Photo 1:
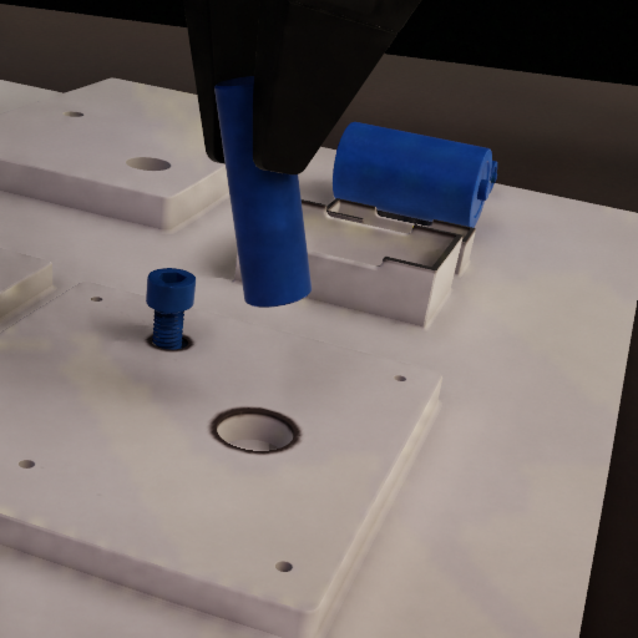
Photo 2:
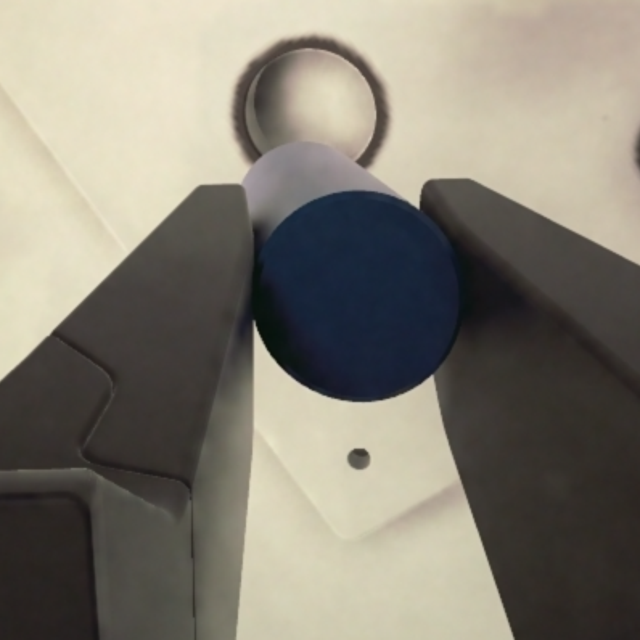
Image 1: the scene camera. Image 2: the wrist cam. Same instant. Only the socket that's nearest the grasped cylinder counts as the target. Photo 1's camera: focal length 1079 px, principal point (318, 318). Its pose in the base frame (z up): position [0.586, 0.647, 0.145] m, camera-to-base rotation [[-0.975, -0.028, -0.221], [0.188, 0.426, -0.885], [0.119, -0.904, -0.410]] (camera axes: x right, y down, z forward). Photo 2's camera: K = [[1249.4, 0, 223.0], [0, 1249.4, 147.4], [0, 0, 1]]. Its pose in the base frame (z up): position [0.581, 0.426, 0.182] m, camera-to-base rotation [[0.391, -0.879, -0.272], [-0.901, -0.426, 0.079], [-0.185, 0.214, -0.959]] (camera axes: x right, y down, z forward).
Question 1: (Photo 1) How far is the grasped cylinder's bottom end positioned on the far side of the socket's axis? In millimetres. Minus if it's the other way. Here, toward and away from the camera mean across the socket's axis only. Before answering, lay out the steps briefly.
Photo 1: leading end at (278, 297), socket at (255, 429)
Photo 2: leading end at (305, 212), socket at (309, 114)
Let g be the gap along the axis, d the offset away from photo 1's camera, and s the offset to the right in photo 1
s ≈ 1.9 mm
In photo 1 it looks 30.5 mm out along the axis: 0.86 g + 0.51 d = 30.5
In photo 2 it looks 5.5 mm across the axis (right is positive): 1.0 d - 0.07 s = 5.5
Solving: g = 32.1 mm, d = 5.6 mm
Final answer: +5.6
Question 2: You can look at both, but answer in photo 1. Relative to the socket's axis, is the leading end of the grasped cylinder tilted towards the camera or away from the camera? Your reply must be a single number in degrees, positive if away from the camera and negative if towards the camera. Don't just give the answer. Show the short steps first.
If it were straight, the grasped cylinder would be seen about 67° from end-on
It's seen about 72° from end-on
Its rear end leans 72 - 67 = 5° away from the camera, so its leading end points towards the camera
Final answer: -5
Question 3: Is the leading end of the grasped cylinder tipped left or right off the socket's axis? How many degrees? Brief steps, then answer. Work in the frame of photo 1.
Leading end at (278, 297)
30 mm back along its center line: (261, 168)
If it were straight, that would be at (293, 171)
The difference has a component of 31.8 px left
At about 4.59 px/mm, that's 31.8 / 4.59 = 6.9 mm
Its rear end leans asin(6.9 / 30) = 13° that way, so its leading end points right
Final answer: 13° right
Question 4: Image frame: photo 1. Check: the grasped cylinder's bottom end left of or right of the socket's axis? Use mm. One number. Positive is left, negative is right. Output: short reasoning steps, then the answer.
Leading end at (278, 297), socket at (255, 429)
Gap along the axis ≈ 32.1 mm
Pushed straight in, it lands at (264, 418)
Its miss has a component of 8.1 px right
Scale that way ≈ 4.2 px/mm
Offset = 8.1 / 4.2 = 1.9 mm
Final answer: -1.9
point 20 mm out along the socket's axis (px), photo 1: (263, 354)
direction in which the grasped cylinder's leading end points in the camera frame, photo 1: [0.11, 0.94, 0.33]
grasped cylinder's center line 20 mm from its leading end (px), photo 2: (322, 238)
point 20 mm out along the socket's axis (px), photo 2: (289, 146)
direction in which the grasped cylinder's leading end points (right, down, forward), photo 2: [-0.02, -0.08, 1.00]
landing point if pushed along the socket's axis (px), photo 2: (334, 150)
